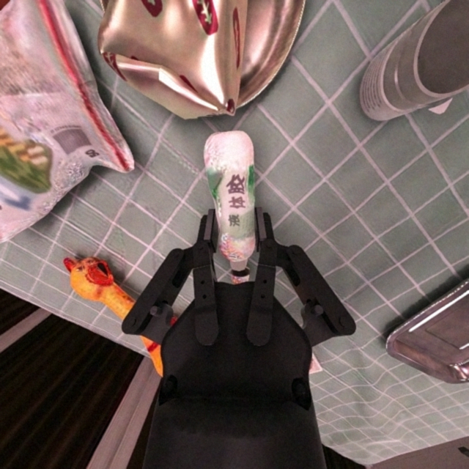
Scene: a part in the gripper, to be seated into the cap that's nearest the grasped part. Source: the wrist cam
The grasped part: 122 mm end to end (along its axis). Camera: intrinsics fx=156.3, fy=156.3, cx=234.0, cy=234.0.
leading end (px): (239, 265)
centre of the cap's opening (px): (240, 271)
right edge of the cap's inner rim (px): (248, 271)
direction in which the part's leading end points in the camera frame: [0.09, 0.89, 0.45]
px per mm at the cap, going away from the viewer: 0.5
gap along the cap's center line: 14.0 mm
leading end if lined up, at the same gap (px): (240, 261)
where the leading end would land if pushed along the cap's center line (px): (239, 276)

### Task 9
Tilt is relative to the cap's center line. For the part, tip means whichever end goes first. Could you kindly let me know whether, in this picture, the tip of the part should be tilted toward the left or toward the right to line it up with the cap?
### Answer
The tip should be tilted toward the left.

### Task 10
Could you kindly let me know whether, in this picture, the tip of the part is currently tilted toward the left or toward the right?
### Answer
The tip is tilted toward the right.

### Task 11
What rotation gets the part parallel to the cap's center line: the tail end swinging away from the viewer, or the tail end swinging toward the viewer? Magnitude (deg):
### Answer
4 degrees away

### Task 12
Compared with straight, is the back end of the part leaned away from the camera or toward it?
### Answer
Toward the camera

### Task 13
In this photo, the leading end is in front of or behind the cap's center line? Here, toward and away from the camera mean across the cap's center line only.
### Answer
in front
